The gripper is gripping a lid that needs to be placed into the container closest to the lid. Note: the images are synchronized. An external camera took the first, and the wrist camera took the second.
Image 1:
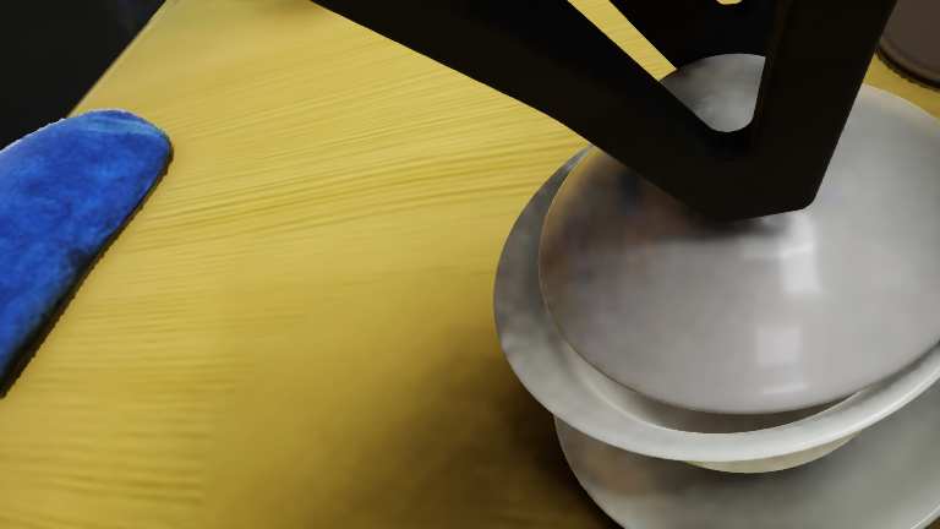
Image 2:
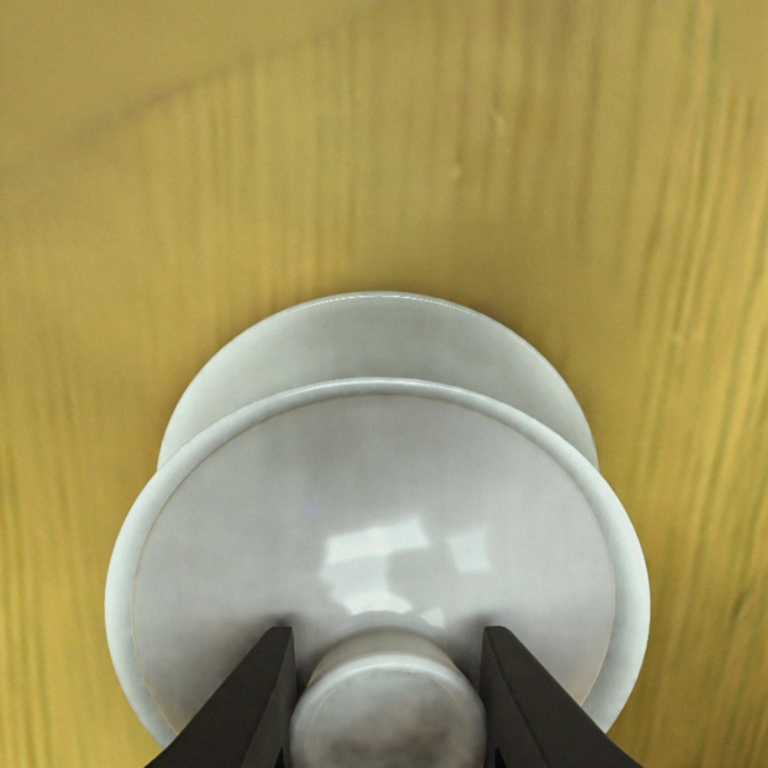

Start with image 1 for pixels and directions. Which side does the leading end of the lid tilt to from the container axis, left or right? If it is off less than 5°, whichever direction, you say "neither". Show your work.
Leading end at (737, 225)
20 mm back along its center line: (721, 148)
If it were straight, that would be at (717, 143)
The difference has a component of 2.7 px right
At about 6.66 px/mm, that's 2.7 / 6.66 = 0.4 mm
Its tail end leans asin(0.4 / 20) = 1° that way, so its leading end points left
Final answer: neither
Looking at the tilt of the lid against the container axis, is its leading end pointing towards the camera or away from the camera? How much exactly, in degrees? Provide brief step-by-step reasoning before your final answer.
If it were straight, the lid would be seen about 43° from end-on
It's seen about 39° from end-on
Its tail end leans 43 - 39 = 4° towards the camera, so its leading end points away from the camera
Final answer: 4° away
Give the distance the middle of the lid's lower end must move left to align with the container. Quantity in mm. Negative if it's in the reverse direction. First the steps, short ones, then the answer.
Leading end at (737, 225), container at (709, 239)
Gap along the axis ≈ 3.1 mm
Pushed straight in, it lands at (740, 236)
Its miss has a component of 30.3 px right
Scale that way ≈ 5.75 px/mm
Offset = 30.3 / 5.75 = 5.3 mm
Final answer: 5.3
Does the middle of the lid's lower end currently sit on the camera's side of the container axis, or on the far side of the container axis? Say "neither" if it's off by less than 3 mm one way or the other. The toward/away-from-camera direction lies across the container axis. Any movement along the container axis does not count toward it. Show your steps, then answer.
Image 1: leading end at (737, 225), container at (709, 239)
Image 2: leading end at (376, 616), container at (376, 633)
Let g be the gap along the axis, d the offset away from image 1's camera, and s the offset to the right in image 1
s ≈ 5.3 mm
In image 1 it looks 1.2 mm out along the axis: 0.67 g + 0.74 d - 0.02 s = 1.2
In image 2 it looks 0.0 mm across the axis (right is positive): -0.98 d - 0.2 s = 0.0
Solving: g = 3.1 mm, d = -1.1 mm
Final answer: neither
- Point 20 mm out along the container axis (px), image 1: (687, 162)
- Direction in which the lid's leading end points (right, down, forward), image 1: [0.40, 0.58, 0.71]
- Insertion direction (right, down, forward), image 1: [0.41, 0.62, 0.66]
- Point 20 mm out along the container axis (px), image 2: (376, 721)
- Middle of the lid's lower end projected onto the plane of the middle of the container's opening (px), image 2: (376, 604)
